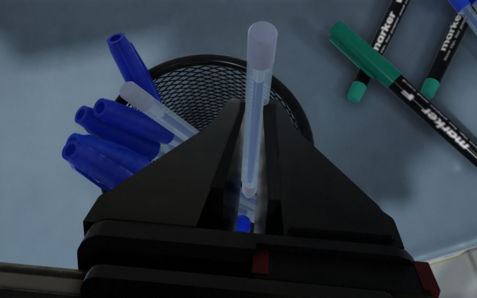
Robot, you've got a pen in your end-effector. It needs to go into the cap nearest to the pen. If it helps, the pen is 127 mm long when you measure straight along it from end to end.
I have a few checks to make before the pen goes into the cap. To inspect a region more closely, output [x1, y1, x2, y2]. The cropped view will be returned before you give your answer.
[200, 160, 300, 260]
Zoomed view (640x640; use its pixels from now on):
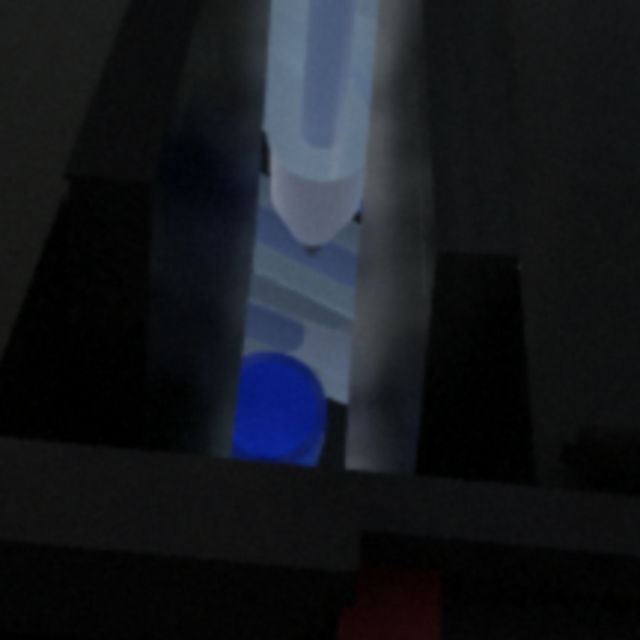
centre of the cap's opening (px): (268, 409)
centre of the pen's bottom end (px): (311, 253)
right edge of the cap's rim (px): (316, 409)
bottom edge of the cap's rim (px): (268, 457)
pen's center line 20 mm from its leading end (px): (319, 154)
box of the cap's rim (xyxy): [221, 361, 316, 456]
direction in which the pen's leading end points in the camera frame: [-0.01, 0.42, 0.91]
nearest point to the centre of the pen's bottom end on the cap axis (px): (278, 349)
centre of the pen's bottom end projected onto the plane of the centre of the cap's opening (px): (298, 319)

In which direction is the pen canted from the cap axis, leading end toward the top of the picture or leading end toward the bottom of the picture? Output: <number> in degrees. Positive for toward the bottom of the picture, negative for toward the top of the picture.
5

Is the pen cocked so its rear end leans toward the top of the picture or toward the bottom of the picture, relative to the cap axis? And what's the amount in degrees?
5 degrees up

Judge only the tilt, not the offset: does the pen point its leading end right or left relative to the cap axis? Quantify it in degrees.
1 degree right

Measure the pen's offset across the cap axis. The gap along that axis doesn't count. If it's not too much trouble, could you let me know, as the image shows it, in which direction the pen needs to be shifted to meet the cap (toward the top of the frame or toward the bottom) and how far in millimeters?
Toward the bottom of the frame, 7.2 mm

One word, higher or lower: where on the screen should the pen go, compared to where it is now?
lower
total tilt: 5 degrees
